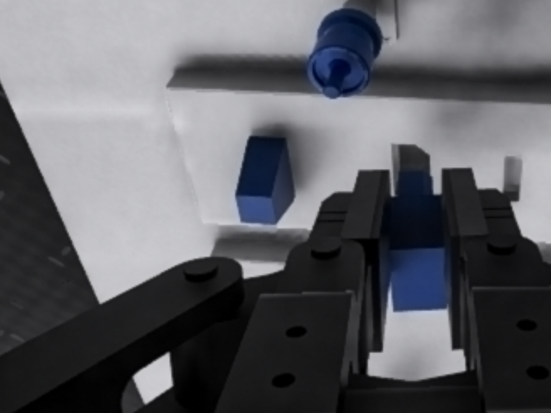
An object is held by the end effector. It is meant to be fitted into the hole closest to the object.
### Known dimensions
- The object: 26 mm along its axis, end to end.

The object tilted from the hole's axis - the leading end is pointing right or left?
left

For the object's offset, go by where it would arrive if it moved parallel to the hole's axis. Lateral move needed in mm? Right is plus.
-2.5 mm

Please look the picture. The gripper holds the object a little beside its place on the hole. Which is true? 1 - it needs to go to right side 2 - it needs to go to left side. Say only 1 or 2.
2

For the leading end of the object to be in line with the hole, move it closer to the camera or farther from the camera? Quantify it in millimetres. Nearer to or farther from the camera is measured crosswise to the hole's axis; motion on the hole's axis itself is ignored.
farther, 5.8 mm

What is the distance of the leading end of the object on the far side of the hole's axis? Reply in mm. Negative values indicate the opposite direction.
-5.8
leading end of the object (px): (416, 195)
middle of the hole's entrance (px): (410, 171)
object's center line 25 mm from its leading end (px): (418, 278)
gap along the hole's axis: 14.0 mm
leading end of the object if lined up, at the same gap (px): (404, 210)
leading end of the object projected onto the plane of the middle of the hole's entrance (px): (422, 157)
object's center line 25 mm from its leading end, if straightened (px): (404, 277)
